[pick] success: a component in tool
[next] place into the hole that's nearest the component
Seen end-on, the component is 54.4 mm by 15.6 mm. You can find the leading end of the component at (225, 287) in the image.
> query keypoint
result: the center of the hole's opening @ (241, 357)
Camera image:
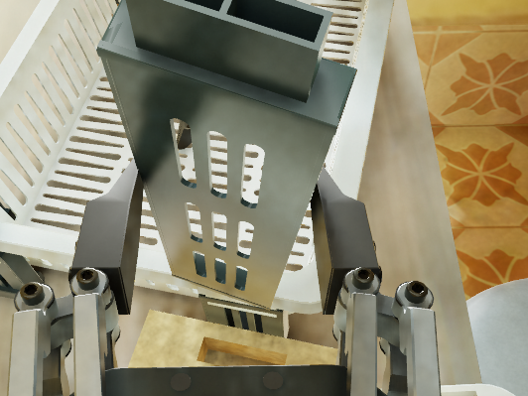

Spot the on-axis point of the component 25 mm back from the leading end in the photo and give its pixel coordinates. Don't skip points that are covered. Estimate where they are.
(225, 276)
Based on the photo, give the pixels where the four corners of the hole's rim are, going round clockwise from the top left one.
(204, 336), (287, 354), (281, 379), (196, 360)
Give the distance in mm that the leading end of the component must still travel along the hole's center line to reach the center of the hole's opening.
69.2 mm
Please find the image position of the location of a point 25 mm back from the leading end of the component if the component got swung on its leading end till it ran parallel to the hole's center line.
(221, 264)
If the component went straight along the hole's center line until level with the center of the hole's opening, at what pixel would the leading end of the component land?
(235, 337)
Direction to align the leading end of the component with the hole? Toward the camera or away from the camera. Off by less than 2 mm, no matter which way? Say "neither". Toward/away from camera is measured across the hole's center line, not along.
Toward
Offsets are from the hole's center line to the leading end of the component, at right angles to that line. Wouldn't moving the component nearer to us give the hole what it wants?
Yes
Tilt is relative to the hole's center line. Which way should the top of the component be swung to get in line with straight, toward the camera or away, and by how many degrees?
Away from the camera, 16°
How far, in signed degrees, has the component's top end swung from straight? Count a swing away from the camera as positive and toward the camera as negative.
-16°
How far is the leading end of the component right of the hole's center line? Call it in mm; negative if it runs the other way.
-1.5
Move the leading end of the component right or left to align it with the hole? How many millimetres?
Right, 1.5 mm
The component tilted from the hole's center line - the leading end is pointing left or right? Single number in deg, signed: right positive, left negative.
-3
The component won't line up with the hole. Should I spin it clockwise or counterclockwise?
Spin it 5° counterclockwise.
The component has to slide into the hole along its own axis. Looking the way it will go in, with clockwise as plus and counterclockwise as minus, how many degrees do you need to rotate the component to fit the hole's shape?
-5°
